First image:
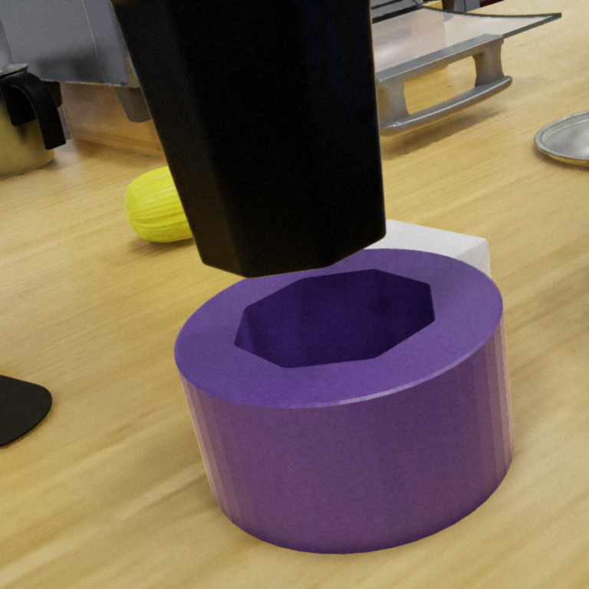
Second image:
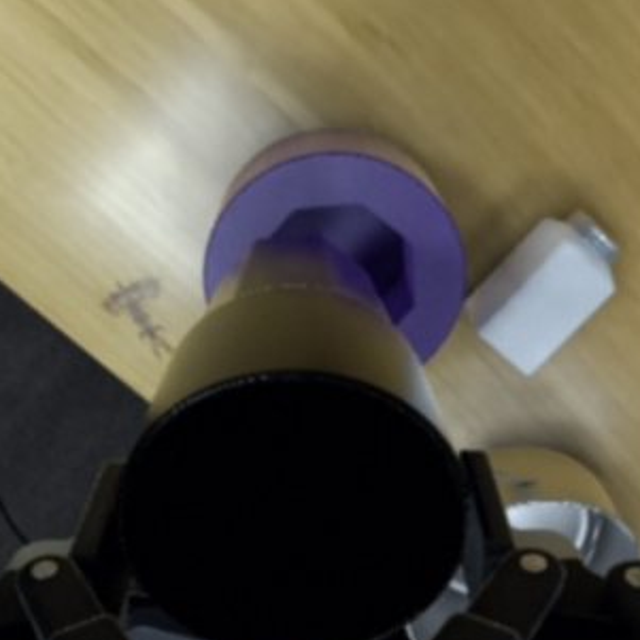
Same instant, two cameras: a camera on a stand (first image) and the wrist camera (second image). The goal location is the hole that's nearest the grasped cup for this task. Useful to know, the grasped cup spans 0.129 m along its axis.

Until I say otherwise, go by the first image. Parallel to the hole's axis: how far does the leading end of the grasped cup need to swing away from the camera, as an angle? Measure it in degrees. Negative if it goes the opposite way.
0.7
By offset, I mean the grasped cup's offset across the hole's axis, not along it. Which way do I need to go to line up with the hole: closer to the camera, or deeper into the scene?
Deeper into the scene.
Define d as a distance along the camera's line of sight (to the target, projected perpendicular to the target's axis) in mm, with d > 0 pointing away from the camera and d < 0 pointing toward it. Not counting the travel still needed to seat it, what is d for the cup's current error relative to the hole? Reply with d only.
-13.7
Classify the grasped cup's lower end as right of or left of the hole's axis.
Left
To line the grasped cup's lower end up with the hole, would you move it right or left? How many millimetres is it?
Right, 6.9 mm
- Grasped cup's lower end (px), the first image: [296, 238]
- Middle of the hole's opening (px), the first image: [334, 313]
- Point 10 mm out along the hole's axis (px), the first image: [329, 284]
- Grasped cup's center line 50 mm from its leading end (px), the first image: [258, 55]
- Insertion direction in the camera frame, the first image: [0.18, 0.89, 0.42]
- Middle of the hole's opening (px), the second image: [335, 281]
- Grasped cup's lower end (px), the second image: [294, 304]
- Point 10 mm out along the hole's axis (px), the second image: [336, 291]
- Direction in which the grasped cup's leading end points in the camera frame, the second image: [0.04, -0.51, 0.86]
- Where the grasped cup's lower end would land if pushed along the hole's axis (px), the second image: [295, 272]
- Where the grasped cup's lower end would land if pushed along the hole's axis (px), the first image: [315, 338]
